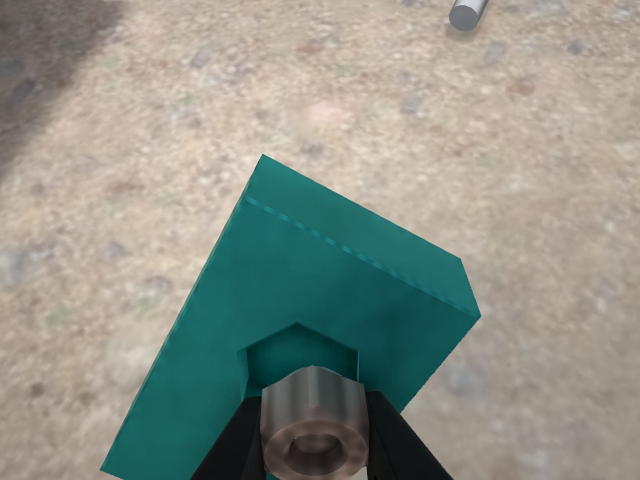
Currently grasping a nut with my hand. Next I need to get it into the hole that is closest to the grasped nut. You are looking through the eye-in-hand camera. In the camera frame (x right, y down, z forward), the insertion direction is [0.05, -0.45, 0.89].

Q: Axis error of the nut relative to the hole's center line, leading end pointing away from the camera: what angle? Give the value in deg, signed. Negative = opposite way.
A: -4
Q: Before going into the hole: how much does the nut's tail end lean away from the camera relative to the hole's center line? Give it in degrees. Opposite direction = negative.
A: 4
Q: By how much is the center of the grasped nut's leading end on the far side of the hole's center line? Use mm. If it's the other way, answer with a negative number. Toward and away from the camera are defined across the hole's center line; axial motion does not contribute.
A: 1.6
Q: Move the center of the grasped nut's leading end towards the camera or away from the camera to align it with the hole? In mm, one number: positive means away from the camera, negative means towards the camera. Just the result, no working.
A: -1.6
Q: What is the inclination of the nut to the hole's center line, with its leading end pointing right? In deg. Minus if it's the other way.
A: -6
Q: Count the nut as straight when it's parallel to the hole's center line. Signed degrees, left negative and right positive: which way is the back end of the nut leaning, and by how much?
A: +6°
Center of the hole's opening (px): [298, 379]
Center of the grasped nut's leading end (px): [313, 390]
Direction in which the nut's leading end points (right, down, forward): [-0.04, -0.52, 0.86]
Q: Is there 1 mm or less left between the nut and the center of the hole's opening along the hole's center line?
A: Yes
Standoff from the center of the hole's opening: 0.8 mm
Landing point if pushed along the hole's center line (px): [313, 387]
